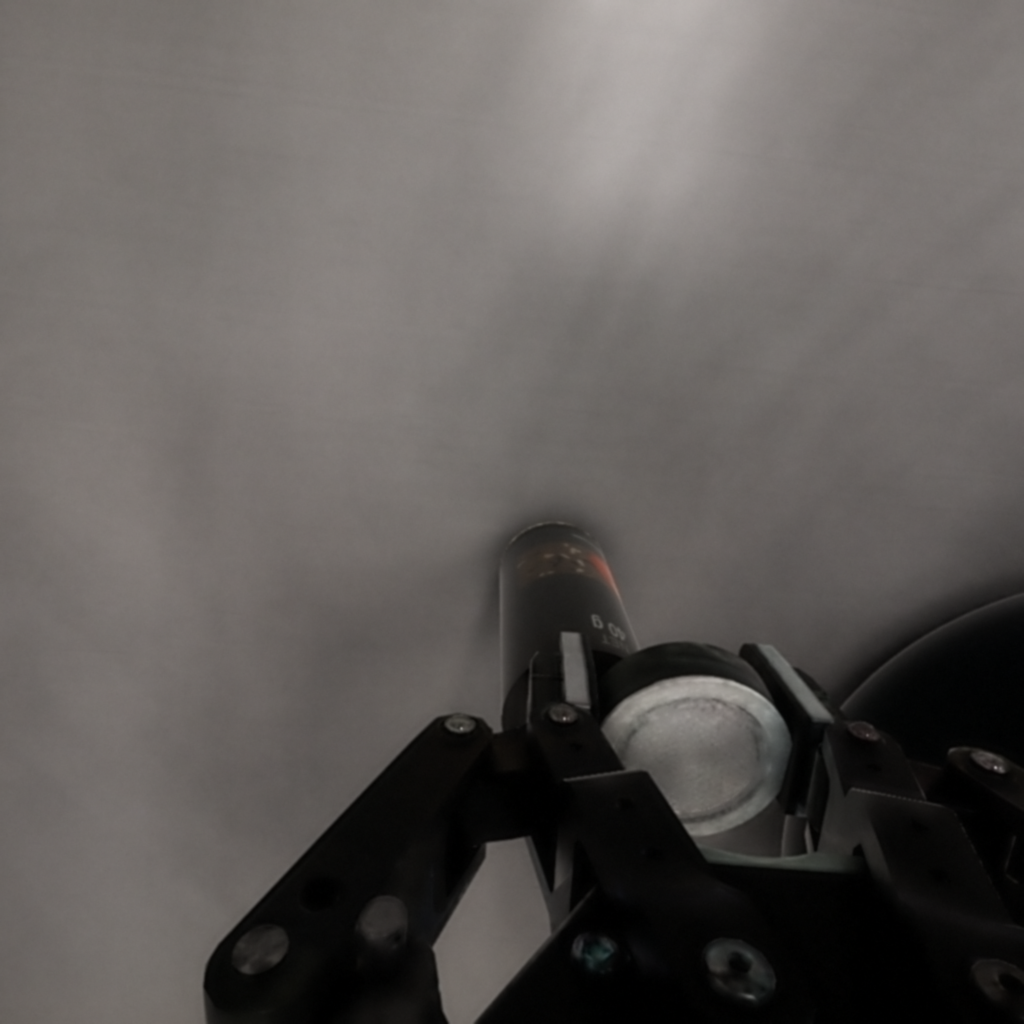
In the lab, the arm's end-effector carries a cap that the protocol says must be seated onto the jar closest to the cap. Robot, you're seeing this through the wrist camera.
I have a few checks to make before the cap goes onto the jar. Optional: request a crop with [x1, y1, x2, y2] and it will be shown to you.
[470, 450, 980, 960]
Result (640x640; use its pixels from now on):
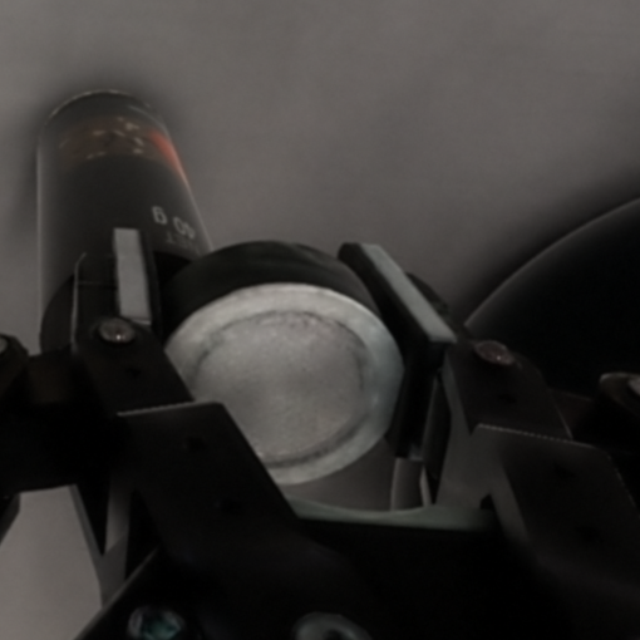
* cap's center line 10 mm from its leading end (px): [272, 380]
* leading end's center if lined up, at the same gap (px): [152, 402]
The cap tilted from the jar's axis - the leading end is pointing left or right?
right
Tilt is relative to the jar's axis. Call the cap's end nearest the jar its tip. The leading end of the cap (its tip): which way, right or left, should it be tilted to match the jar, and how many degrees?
Left, 3°
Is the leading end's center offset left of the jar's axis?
no
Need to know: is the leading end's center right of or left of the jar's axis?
right
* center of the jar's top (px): [139, 337]
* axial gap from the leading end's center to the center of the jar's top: 18 mm
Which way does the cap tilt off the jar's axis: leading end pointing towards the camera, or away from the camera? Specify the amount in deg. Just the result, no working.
towards, 1°
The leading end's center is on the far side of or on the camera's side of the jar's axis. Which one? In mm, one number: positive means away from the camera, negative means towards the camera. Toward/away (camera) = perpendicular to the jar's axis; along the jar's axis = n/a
-7
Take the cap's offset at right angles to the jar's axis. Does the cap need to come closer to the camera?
No.
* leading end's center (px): [259, 339]
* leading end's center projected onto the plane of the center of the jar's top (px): [234, 279]
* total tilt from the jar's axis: 3°
